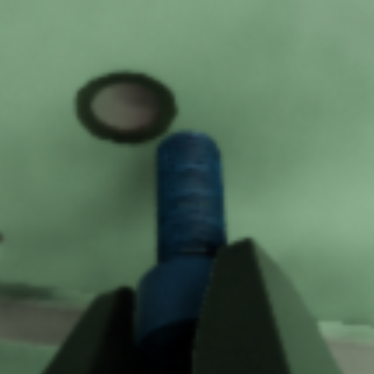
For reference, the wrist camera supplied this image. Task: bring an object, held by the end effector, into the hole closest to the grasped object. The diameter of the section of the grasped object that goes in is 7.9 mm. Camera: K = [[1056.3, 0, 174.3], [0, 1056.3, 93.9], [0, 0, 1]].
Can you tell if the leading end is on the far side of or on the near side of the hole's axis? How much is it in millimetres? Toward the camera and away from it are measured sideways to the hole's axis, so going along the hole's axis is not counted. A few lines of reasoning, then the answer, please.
Leading end at (188, 153), hole at (126, 108)
Gap along the axis ≈ 8.1 mm
Pushed straight in, it lands at (186, 107)
Its miss has a component of 0.6 px to the near side
Scale that way ≈ 5.71 px/mm
Offset = 0.6 / 5.71 = 0.1 mm
Final answer: Near side, 0.1 mm

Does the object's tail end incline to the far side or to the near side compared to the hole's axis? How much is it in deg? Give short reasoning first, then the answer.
If it were straight, the object would be seen about 46° from end-on
It's seen about 47° from end-on
Its tail end leans 47 - 46 = 1° to the far side, so its leading end points to the near side
Final answer: Far side, 1 deg

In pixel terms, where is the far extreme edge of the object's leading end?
(188, 175)

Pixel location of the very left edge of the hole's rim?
(90, 109)

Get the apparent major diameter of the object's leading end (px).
65 px

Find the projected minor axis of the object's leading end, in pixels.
44 px

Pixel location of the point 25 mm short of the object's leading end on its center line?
(194, 329)

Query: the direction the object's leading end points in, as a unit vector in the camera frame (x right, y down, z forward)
[-0.02, -0.69, 0.72]

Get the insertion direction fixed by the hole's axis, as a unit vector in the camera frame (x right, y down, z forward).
[-0.02, -0.68, 0.73]

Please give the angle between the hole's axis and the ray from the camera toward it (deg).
44 deg

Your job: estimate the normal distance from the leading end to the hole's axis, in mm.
7.6 mm
